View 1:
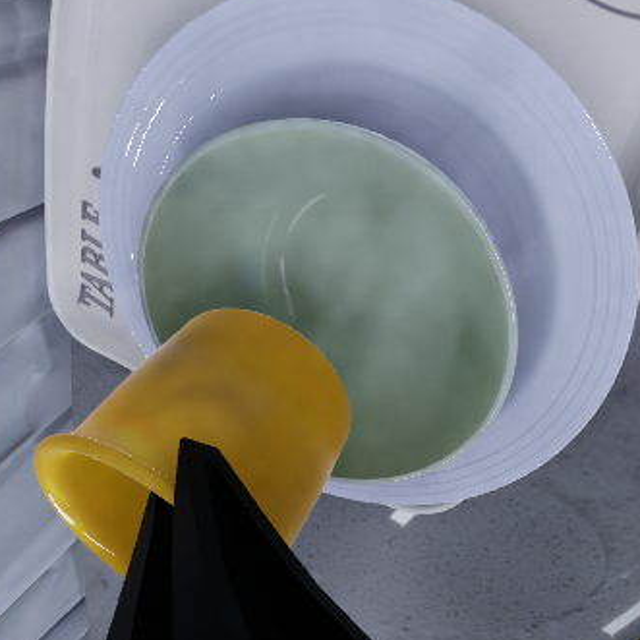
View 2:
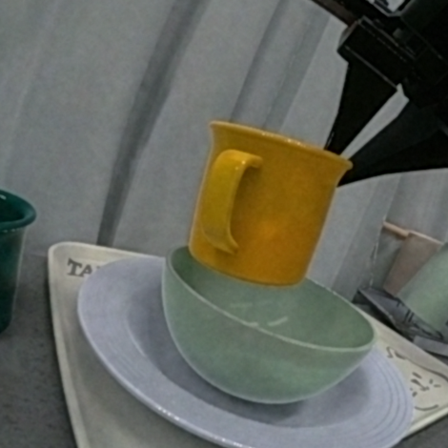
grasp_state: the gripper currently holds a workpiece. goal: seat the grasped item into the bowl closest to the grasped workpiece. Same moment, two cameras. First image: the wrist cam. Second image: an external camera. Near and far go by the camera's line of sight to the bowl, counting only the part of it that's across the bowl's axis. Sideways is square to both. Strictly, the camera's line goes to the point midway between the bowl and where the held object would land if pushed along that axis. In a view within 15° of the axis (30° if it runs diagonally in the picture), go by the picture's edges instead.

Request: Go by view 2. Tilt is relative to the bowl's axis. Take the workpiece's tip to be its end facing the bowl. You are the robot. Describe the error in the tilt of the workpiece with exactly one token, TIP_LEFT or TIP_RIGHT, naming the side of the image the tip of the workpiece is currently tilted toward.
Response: TIP_RIGHT
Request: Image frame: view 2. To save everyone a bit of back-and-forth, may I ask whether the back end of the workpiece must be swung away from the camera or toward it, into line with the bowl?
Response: Away
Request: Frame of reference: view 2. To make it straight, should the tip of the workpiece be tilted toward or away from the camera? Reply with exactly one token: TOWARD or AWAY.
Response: TOWARD
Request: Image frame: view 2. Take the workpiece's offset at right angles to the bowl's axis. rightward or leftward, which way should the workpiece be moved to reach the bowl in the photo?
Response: rightward
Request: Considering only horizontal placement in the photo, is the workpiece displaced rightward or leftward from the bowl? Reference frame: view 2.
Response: It's displaced leftward.
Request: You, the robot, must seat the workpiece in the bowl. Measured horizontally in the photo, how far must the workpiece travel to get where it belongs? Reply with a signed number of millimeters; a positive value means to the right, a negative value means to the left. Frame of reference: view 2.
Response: +21.5 mm
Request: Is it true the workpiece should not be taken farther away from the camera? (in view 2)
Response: No
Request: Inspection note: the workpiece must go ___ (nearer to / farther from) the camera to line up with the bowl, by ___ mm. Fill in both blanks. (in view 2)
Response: Farther from, 11.1 mm
